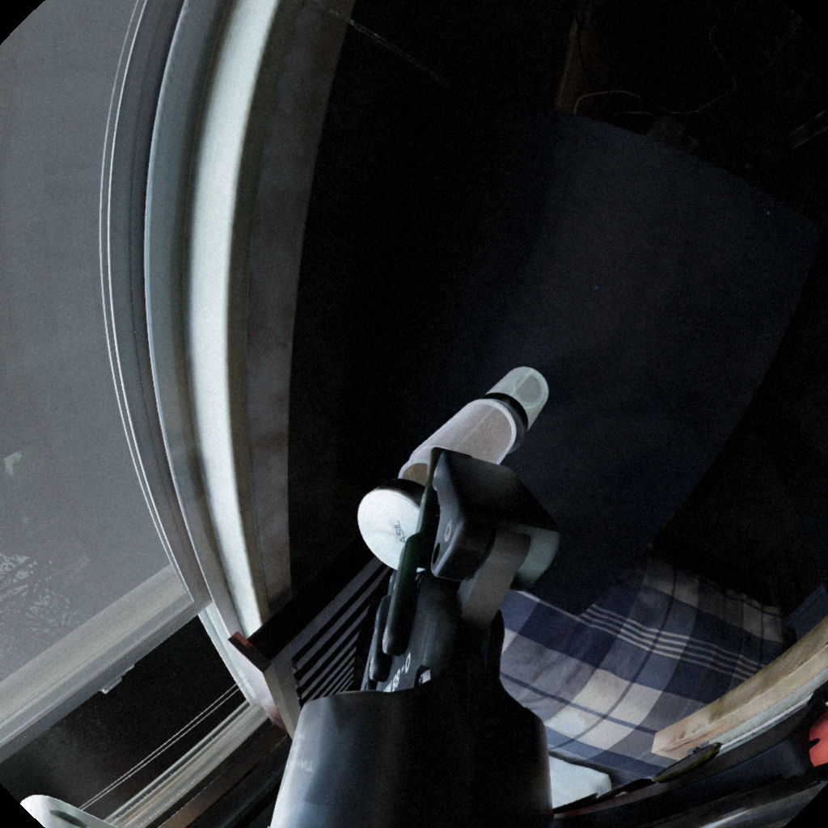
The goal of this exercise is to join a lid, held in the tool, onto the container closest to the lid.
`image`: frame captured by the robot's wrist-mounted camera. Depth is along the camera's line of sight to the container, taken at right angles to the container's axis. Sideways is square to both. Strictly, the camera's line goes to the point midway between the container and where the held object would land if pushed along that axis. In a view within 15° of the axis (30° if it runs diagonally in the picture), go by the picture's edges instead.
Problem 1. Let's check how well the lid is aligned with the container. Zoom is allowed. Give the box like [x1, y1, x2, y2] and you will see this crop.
[330, 440, 480, 590]
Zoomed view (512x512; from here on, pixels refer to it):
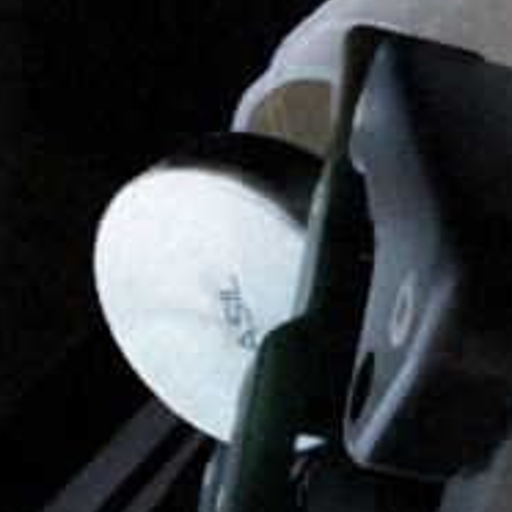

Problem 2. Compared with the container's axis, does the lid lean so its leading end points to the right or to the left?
Right

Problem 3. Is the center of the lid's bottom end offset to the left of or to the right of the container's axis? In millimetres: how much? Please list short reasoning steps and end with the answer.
Leading end at [276, 273], container at [337, 176]
Gap along the axis ≈ 24.0 mm
Pushed straight on, it lands at [357, 183]
Its miss has a component of 19.8 px to the right
Scale that way ≈ 6.55 px/mm
Offset = 19.8 / 6.55 = 3.0 mm
Final answer: Right, 3.0 mm

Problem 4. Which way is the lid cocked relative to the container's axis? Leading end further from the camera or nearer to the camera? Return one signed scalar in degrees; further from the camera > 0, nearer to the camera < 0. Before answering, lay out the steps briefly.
If it were straight, the lid would be seen about 50° from end-on
It's seen about 45° from end-on
Its tail end leans 50 - 45 = 5° nearer to the camera, so its leading end points further from the camera
Final answer: 5
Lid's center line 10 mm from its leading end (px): [237, 308]
